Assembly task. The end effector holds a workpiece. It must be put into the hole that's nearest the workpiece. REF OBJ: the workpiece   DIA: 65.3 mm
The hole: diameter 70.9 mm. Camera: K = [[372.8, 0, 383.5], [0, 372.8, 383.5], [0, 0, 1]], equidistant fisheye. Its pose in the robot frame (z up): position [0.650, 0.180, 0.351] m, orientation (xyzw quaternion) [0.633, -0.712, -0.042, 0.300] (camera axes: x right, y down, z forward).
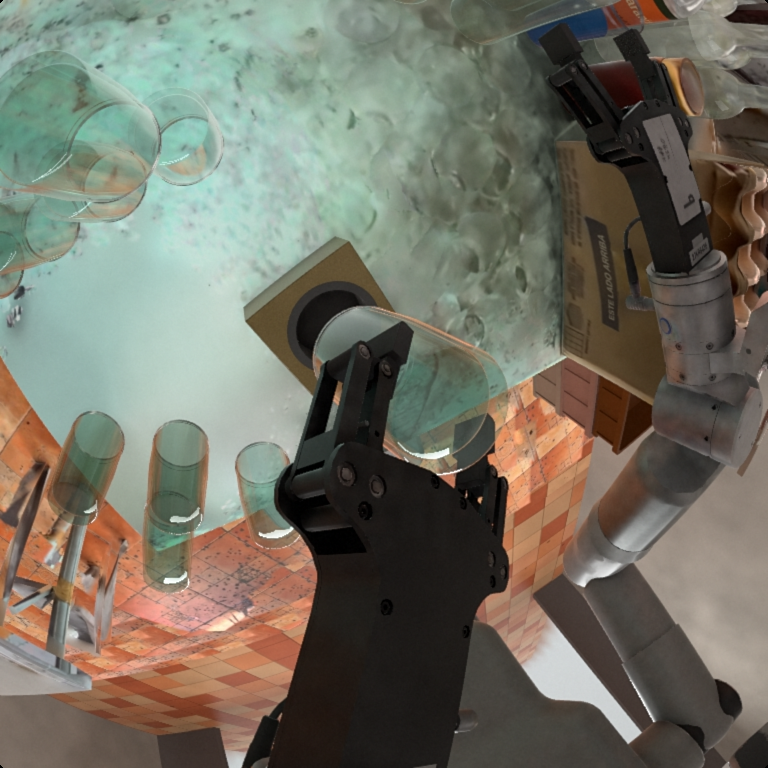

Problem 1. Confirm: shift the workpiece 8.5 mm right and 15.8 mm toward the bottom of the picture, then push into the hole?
Not yet. Swing the workpiece's tail end 11° toward the bottom of the picture, pivoting on its leading end. Then make that move, and slide it straight in.
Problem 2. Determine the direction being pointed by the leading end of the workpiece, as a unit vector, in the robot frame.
[-0.20, 0.00, -0.98]
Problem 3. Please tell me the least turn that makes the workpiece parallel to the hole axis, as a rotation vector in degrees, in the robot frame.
[0, -11, 0]
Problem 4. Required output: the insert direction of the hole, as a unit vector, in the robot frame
[0.00, 0.00, -1.00]
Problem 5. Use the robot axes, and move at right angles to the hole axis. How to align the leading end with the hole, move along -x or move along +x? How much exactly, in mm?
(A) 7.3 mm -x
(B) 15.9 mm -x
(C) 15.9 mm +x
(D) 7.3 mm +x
B
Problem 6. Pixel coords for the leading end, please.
(362, 356)
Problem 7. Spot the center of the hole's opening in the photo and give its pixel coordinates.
(335, 328)
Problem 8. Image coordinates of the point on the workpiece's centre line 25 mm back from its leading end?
(376, 365)
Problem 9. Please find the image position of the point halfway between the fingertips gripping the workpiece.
(436, 389)
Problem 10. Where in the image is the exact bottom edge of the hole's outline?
(337, 364)
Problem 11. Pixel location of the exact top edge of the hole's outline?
(333, 290)
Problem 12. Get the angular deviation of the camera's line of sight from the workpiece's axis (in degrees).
22
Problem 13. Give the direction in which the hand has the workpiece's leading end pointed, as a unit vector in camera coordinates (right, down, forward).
[-0.37, -0.26, 0.89]
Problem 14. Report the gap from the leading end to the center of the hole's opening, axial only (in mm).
100.4
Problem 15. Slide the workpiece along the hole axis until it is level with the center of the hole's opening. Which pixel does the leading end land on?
(325, 313)
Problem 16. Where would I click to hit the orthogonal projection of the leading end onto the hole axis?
(375, 376)
